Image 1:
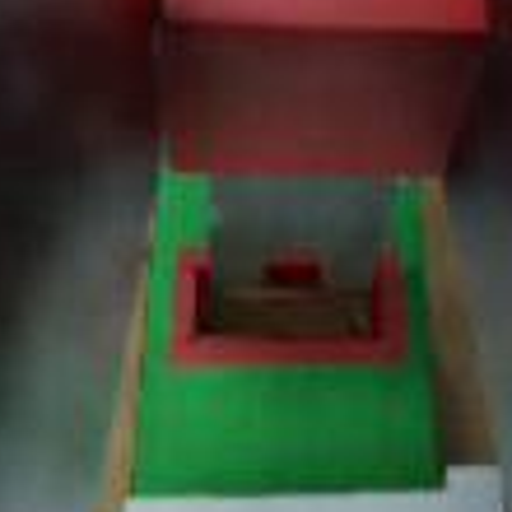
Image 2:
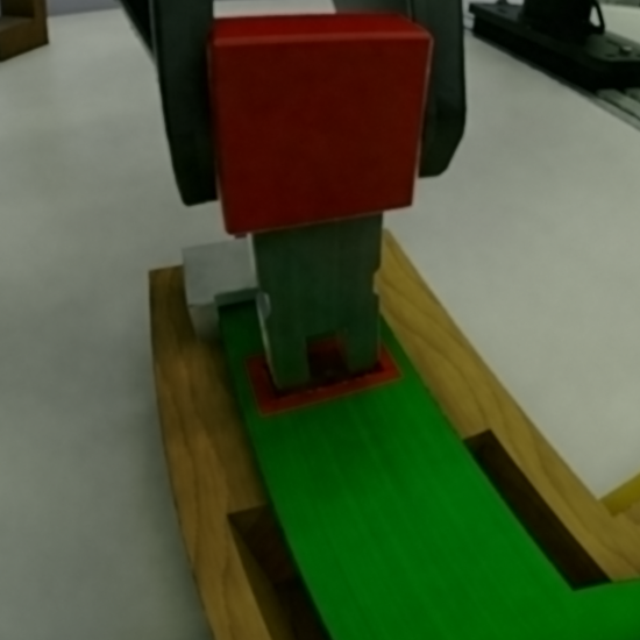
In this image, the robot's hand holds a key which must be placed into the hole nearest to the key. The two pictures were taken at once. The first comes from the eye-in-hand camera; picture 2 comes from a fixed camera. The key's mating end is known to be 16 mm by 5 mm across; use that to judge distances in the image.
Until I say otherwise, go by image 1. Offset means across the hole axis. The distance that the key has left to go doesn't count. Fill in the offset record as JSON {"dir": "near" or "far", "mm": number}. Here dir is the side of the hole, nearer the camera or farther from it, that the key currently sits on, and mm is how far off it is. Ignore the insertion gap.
{"dir": "far", "mm": 2.4}
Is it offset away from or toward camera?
Away
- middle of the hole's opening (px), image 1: (288, 302)
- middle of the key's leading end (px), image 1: (290, 276)
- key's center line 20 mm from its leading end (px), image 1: (301, 187)
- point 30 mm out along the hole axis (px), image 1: (308, 165)
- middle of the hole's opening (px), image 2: (321, 369)
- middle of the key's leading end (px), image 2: (324, 377)
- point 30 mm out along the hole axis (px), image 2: (308, 206)
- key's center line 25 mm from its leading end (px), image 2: (315, 247)
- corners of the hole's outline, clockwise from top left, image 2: (263, 366), (365, 341), (381, 369), (273, 398)
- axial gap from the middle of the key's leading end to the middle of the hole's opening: 0.8 mm
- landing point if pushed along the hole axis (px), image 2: (325, 380)
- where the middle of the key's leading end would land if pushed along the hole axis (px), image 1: (290, 279)
